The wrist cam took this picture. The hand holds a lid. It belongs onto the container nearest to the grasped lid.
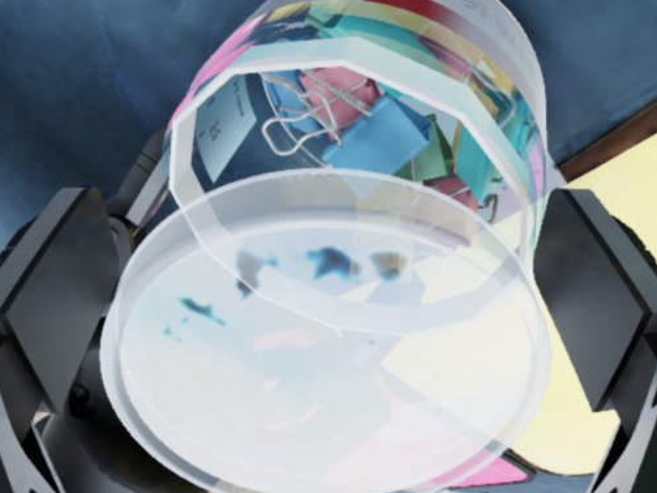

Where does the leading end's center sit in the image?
(325, 366)
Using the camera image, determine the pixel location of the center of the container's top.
(337, 229)
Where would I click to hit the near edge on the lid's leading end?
(378, 172)
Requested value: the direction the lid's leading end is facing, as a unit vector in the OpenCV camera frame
[-0.05, -0.52, 0.86]
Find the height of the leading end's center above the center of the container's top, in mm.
29.1 mm
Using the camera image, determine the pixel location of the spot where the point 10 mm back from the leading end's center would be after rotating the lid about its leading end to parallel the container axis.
(313, 403)
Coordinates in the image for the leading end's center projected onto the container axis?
(298, 326)
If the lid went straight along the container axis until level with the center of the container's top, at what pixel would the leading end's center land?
(357, 273)
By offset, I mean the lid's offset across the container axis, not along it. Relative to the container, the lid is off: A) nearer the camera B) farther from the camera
B
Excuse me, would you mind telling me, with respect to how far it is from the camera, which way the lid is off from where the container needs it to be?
Too far from the camera
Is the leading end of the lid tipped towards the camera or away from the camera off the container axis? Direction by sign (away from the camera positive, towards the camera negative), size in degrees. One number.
+20.5
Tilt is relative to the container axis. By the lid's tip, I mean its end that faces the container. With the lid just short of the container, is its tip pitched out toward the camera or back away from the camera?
Back away from the camera
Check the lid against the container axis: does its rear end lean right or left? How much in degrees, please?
Right, 13.0°
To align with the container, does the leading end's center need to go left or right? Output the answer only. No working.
Left
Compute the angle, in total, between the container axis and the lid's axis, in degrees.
24.1°
